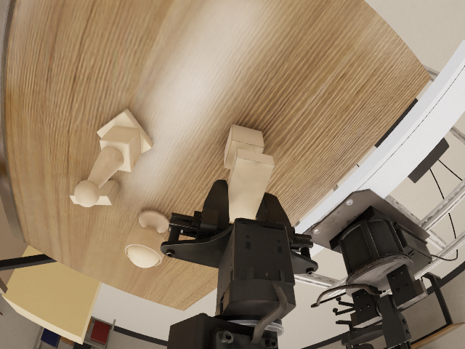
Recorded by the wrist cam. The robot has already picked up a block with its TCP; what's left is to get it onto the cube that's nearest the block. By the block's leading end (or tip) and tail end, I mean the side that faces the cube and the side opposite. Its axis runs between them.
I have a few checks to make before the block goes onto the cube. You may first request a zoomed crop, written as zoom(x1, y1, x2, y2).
zoom(210, 100, 340, 230)
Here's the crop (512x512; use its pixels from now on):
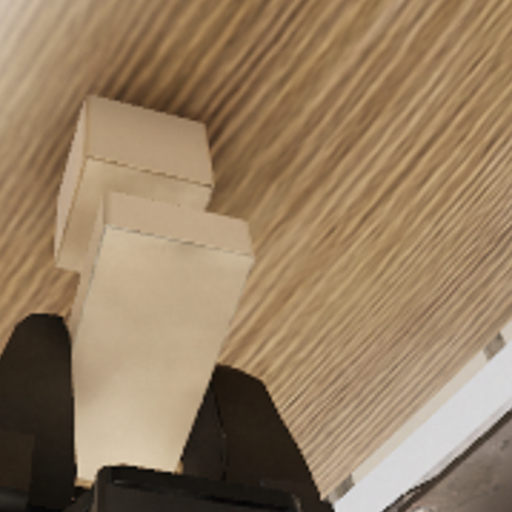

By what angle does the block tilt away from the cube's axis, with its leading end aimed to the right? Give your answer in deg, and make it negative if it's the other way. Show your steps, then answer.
Leading end at (136, 332)
10 mm back along its center line: (138, 362)
If it were straight, that would be at (137, 365)
The difference has a component of 1.3 px to the right
At about 5.08 px/mm, that's 1.3 / 5.08 = 0.3 mm
Its tail end leans asin(0.3 / 10) = 2° that way, so its leading end points to the left
Answer: -2

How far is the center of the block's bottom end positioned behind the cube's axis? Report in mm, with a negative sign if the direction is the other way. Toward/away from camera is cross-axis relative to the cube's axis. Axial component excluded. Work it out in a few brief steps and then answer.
Leading end at (136, 332), cube at (132, 228)
Gap along the axis ≈ 24.1 mm
Pushed straight on, it lands at (135, 264)
Its miss has a component of 36.2 px away from the viewer
Scale that way ≈ 3.73 px/mm
Offset = 36.2 / 3.73 = 9.7 mm
Answer: 9.7

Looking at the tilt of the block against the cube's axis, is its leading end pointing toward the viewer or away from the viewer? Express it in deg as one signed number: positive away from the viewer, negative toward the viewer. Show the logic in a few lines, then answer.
If it were straight, the block would be seen about 39° from end-on
It's seen about 35° from end-on
Its tail end leans 39 - 35 = 4° toward the viewer, so its leading end points away from the viewer
Answer: 4

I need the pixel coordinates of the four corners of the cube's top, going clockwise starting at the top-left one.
(84, 153), (218, 185), (175, 296), (51, 268)

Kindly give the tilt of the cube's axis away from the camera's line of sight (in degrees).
33

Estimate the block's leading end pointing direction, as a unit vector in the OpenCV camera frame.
[0.01, -0.54, 0.84]
